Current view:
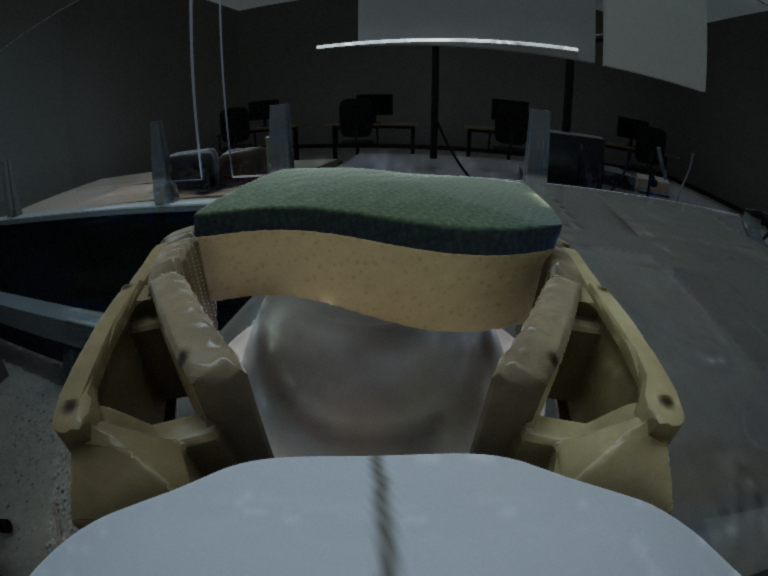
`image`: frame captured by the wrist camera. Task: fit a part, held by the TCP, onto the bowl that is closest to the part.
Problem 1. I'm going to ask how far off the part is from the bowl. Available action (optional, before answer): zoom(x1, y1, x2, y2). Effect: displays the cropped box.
zoom(170, 30, 630, 490)
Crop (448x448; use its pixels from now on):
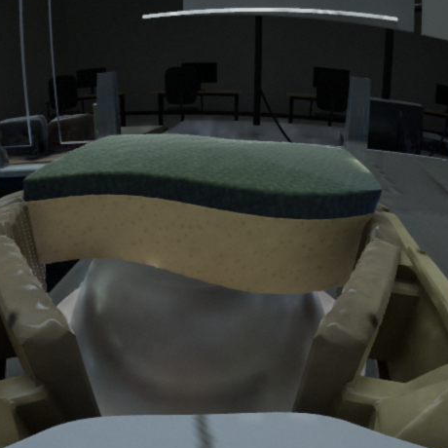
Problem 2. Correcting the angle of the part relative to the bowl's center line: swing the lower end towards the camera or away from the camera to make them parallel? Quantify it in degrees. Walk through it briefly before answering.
If it were straight, the part would be seen about 66° from end-on
It's seen about 67° from end-on
Its top leans 67 - 66 = 1° away from the camera, so its lower end points towards the camera
Answer: away, 1 deg
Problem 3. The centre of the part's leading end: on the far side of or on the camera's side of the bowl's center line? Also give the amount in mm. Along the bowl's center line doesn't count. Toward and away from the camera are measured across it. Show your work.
Lower end at (197, 233), bowl at (196, 245)
Gap along the axis ≈ 7.4 mm
Pushed straight on, it lands at (197, 251)
Its miss has a component of 6.3 px towards the camera
Scale that way ≈ 1.14 px/mm
Offset = 6.3 / 1.14 = 5.5 mm
Answer: camera's side, 5.5 mm
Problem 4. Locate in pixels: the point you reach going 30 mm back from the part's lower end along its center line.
(196, 153)
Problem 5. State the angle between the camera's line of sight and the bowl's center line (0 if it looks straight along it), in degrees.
65 deg
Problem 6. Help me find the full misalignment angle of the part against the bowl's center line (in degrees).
1 deg
